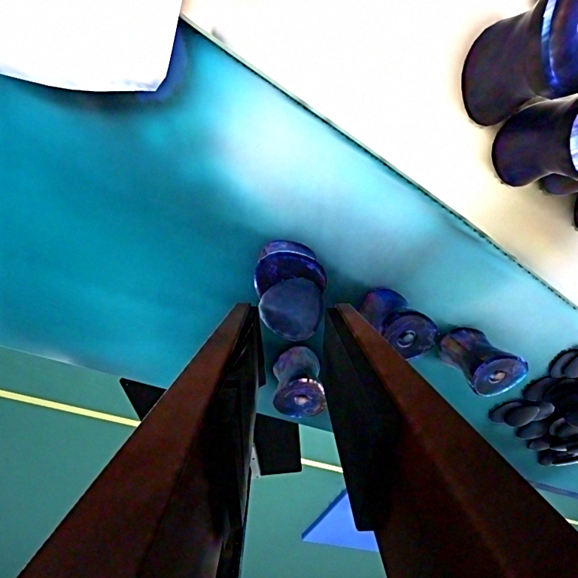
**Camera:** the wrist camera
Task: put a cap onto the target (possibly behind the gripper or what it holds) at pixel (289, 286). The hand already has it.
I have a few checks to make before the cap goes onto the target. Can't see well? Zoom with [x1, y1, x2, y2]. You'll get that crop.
[190, 170, 380, 360]
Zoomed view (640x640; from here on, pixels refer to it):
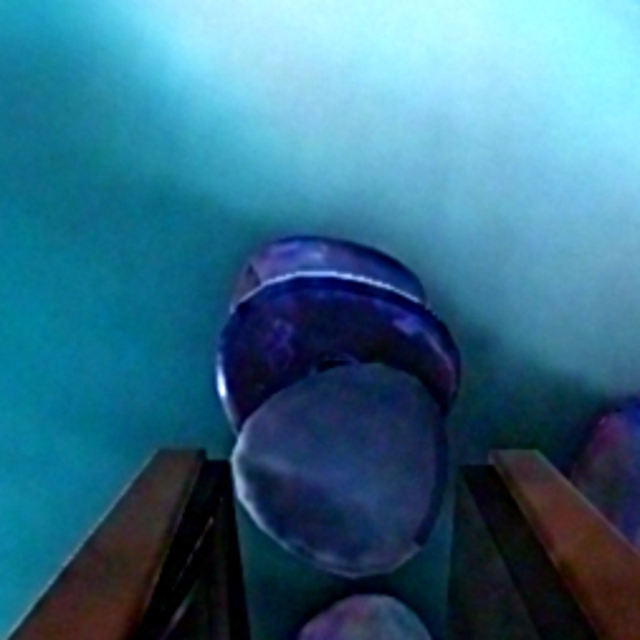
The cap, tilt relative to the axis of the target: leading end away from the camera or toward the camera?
Away
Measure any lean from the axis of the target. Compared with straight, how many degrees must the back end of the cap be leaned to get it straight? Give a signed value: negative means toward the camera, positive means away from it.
+16°
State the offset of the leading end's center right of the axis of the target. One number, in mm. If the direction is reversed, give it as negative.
0.1
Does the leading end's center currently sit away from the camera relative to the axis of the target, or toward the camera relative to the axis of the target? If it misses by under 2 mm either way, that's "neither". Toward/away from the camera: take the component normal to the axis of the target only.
Away
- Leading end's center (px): (346, 467)
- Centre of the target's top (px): (335, 393)
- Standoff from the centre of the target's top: 3.3 mm
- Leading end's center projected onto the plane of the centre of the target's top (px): (344, 451)
